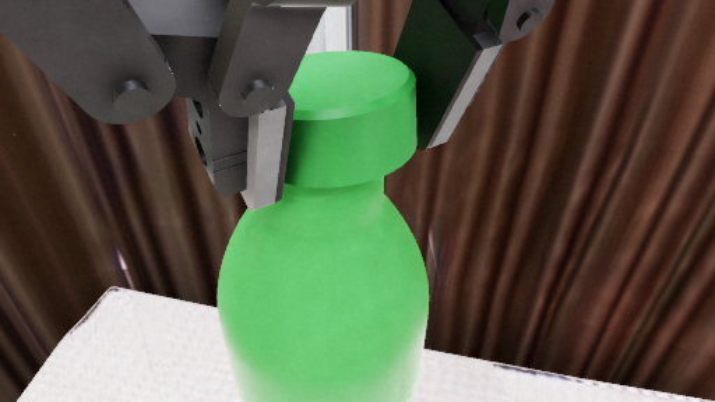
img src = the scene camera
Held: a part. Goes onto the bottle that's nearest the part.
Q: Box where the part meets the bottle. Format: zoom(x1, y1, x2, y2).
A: zoom(190, 40, 520, 370)
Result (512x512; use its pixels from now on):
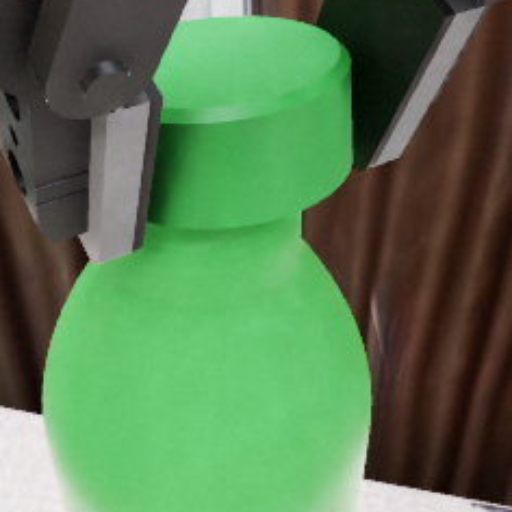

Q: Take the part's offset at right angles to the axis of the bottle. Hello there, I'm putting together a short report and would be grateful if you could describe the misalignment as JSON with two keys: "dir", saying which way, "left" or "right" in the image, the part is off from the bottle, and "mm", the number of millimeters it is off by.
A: {"dir": "right", "mm": 4.5}

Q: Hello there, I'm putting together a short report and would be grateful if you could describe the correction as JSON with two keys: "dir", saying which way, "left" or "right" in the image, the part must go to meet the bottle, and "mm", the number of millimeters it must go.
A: {"dir": "left", "mm": 4.5}

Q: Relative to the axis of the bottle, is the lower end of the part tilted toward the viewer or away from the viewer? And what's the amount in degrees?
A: Toward, 8°

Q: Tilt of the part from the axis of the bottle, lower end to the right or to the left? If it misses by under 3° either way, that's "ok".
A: Right

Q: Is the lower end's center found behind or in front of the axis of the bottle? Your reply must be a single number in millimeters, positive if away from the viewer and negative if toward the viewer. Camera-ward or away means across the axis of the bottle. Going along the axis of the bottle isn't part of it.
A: -0.8
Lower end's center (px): (225, 162)
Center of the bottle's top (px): (197, 183)
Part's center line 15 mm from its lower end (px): (216, 72)
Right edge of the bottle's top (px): (300, 180)
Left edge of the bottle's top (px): (94, 186)
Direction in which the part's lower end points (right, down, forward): [0.07, 0.84, 0.54]
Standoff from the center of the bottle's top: 4.5 mm
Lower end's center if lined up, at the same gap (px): (196, 160)
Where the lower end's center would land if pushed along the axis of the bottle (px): (226, 185)
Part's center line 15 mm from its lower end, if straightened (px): (223, 79)
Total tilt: 9°
